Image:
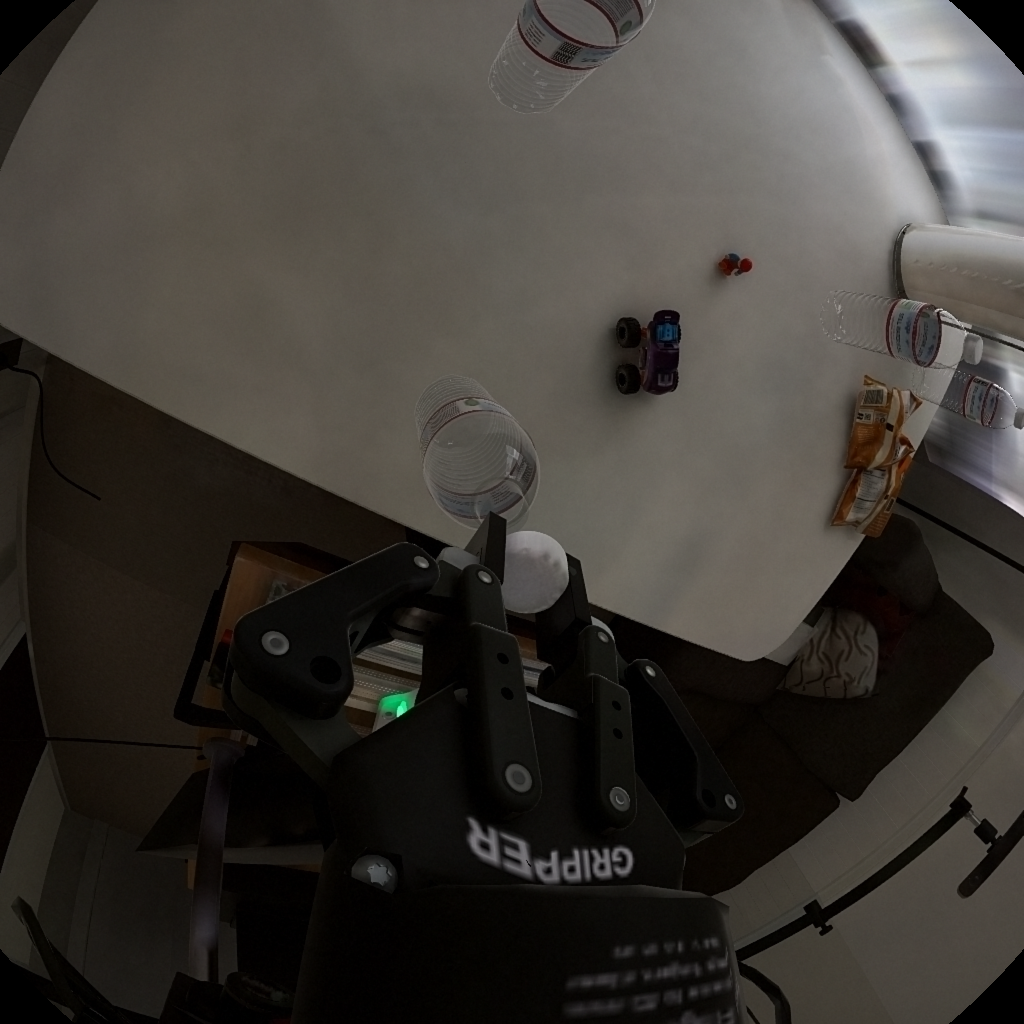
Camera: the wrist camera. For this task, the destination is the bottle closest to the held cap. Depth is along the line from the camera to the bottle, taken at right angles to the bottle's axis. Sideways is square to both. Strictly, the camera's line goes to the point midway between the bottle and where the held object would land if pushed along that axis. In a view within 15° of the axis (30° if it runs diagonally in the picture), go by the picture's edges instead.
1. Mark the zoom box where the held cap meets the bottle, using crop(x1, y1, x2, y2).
crop(410, 430, 600, 620)
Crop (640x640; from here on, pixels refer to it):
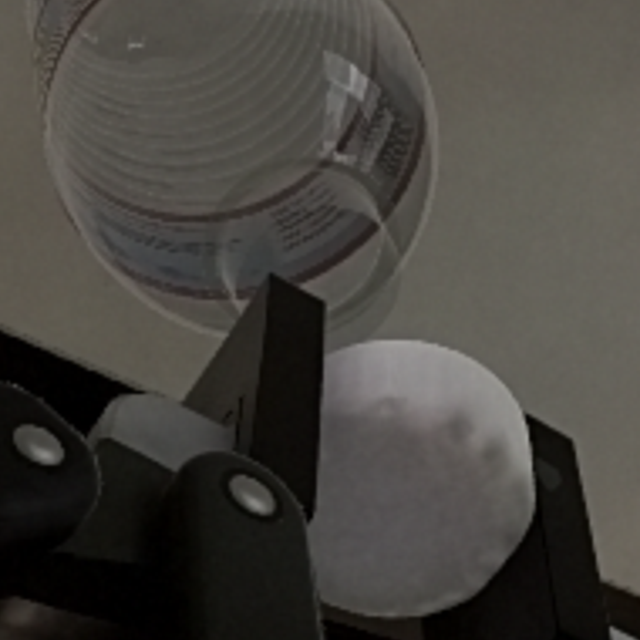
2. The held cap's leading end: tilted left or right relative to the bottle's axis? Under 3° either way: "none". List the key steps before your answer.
Leading end at (394, 453)
10 mm back along its center line: (395, 510)
If it were straight, that would be at (421, 508)
The difference has a component of 23.4 px left
At about 10.02 px/mm, that's 23.4 / 10.02 = 2.3 mm
Its tail end leans asin(2.3 / 10) = 13° that way, so its leading end points right
Answer: Right
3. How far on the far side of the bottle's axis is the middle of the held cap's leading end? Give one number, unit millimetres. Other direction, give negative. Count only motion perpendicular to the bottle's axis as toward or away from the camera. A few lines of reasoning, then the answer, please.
Leading end at (394, 453), bottle at (319, 284)
Gap along the axis ≈ 45.6 mm
Pushed straight on, it lands at (299, 262)
Its miss has a component of 29.1 px towards the camera
Scale that way ≈ 6.64 px/mm
Offset = 29.1 / 6.64 = 4.4 mm
Answer: -4.4
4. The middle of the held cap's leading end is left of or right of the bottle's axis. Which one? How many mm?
Left, 1.0 mm
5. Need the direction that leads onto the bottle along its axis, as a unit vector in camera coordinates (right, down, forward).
[-0.24, -0.45, 0.86]
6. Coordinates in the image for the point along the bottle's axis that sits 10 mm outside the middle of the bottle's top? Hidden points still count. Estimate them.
(337, 320)
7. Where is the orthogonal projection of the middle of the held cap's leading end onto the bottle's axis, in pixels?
(417, 478)
